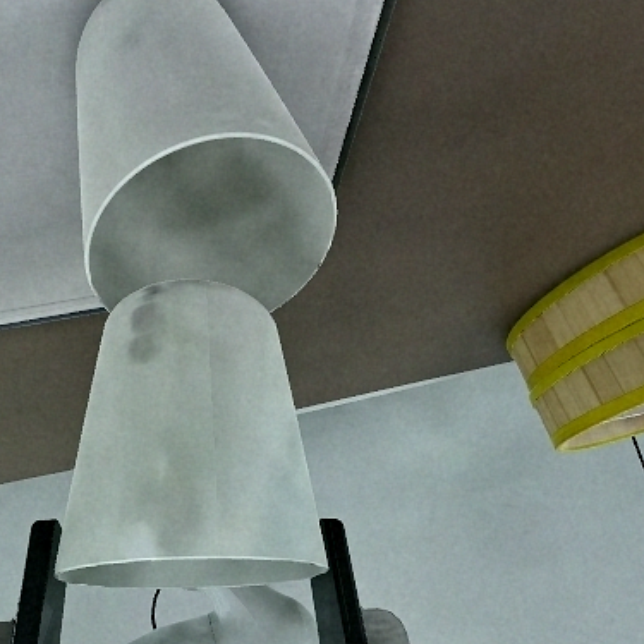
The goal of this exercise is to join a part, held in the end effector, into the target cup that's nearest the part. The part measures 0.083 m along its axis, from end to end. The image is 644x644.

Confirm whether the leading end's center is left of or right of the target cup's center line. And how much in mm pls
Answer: left, 13.2 mm
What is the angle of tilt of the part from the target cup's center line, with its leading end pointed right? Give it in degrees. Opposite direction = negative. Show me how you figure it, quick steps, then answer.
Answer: Leading end at (191, 331)
50 mm back along its center line: (193, 469)
If it were straight, that would be at (228, 466)
The difference has a component of 34.6 px left
At about 3.21 px/mm, that's 34.6 / 3.21 = 10.8 mm
Its rear end leans asin(10.8 / 50) = 12° that way, so its leading end points right
=> 12
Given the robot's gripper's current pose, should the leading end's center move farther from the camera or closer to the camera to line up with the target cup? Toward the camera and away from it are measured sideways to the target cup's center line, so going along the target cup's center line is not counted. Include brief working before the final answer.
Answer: Leading end at (191, 331), target cup at (214, 259)
Gap along the axis ≈ 8.0 mm
Pushed straight in, it lands at (186, 311)
Its miss has a component of 41.7 px farther from the camera
Scale that way ≈ 2.06 px/mm
Offset = 41.7 / 2.06 = 20.2 mm
=> closer
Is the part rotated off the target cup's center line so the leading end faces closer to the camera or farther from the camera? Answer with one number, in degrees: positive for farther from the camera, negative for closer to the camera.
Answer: 3
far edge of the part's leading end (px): (205, 371)
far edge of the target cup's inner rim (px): (229, 327)
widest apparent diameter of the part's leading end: 159 px
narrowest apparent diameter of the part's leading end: 96 px
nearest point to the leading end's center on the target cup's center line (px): (220, 280)
